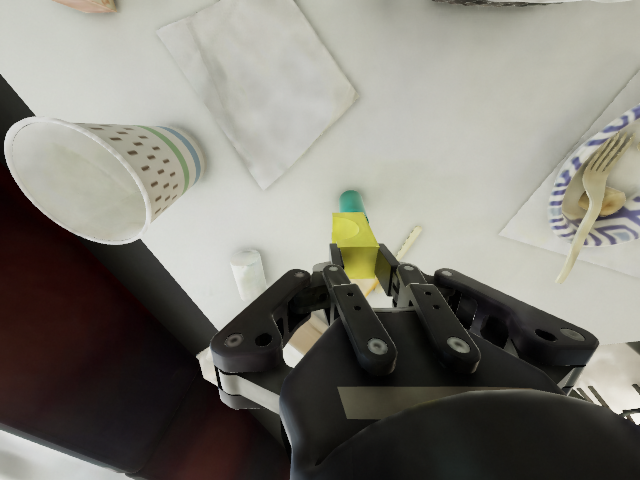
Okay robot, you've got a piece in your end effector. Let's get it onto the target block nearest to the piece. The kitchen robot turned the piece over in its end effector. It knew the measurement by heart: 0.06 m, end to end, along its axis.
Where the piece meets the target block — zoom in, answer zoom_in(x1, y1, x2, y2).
zoom_in(280, 170, 380, 270)
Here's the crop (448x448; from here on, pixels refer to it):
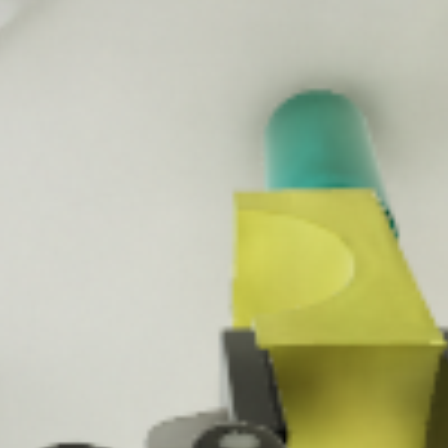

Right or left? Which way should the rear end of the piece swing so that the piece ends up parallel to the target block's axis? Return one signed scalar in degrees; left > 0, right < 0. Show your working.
Leading end at (299, 252)
50 mm back along its center line: (335, 384)
If it were straight, that would be at (315, 390)
The difference has a component of 20.7 px right
At about 5.87 px/mm, that's 20.7 / 5.87 = 3.5 mm
Its rear end leans asin(3.5 / 50) = 4° that way, so its leading end points left
=> 4

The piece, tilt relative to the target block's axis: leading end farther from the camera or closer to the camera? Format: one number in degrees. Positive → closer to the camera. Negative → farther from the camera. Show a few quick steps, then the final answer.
If it were straight, the piece would be seen about 29° from end-on
It's seen about 28° from end-on
Its rear end leans 29 - 28 = 1° closer to the camera, so its leading end points farther from the camera
=> -1

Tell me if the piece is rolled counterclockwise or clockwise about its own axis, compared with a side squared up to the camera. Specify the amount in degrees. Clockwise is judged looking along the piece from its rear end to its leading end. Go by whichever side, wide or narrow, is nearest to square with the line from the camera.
clockwise, 17 degrees

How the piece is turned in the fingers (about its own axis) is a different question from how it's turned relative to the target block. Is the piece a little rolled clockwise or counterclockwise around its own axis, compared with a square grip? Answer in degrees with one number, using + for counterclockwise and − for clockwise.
1

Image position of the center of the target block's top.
(332, 246)

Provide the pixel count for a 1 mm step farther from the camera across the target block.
4.1

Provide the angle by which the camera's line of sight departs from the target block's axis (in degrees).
29 degrees

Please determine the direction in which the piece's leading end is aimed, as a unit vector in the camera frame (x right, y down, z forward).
[-0.02, -0.51, 0.86]

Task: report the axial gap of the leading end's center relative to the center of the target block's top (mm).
2.3 mm

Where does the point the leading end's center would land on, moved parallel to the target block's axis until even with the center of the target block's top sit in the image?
(298, 246)
